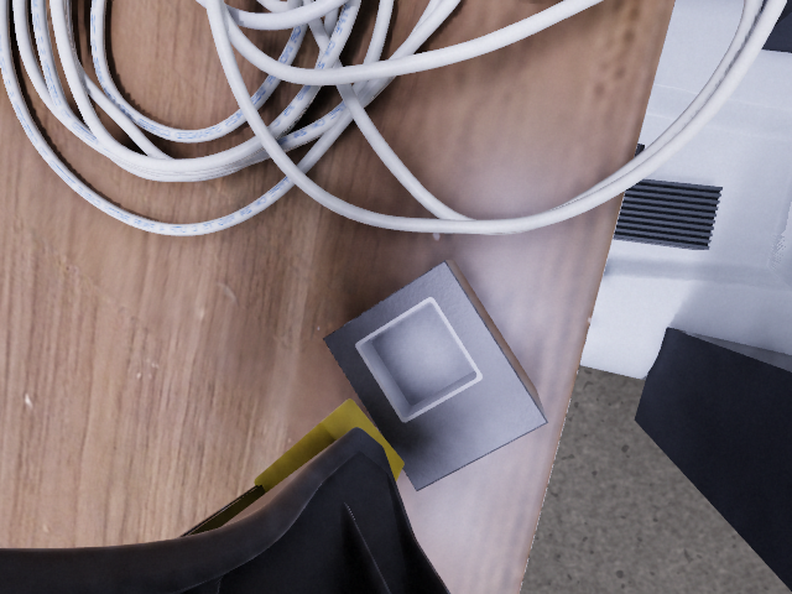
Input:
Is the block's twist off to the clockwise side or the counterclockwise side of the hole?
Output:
counterclockwise

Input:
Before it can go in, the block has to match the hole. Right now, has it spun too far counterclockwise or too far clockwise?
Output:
counterclockwise

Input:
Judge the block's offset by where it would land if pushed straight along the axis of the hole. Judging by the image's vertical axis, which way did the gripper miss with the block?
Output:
Down

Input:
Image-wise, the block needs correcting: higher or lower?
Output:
Higher

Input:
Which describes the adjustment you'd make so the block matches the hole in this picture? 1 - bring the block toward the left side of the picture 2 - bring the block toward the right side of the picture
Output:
2

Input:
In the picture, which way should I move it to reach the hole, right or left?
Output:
right
